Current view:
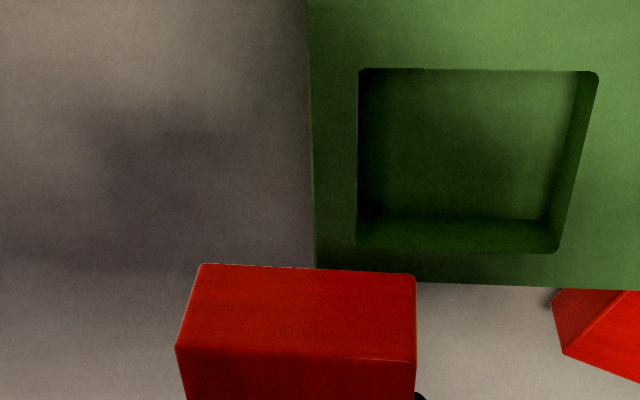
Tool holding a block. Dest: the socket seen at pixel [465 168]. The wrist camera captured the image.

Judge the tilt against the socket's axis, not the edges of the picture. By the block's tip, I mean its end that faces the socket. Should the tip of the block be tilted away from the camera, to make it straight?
Yes
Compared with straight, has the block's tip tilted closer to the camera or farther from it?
Closer to the camera.
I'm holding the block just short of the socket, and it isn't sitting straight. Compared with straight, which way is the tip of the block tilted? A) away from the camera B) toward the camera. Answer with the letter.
B
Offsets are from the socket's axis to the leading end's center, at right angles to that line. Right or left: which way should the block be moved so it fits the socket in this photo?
right
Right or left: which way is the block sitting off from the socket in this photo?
left
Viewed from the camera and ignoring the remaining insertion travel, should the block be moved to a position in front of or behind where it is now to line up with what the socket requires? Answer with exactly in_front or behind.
in_front
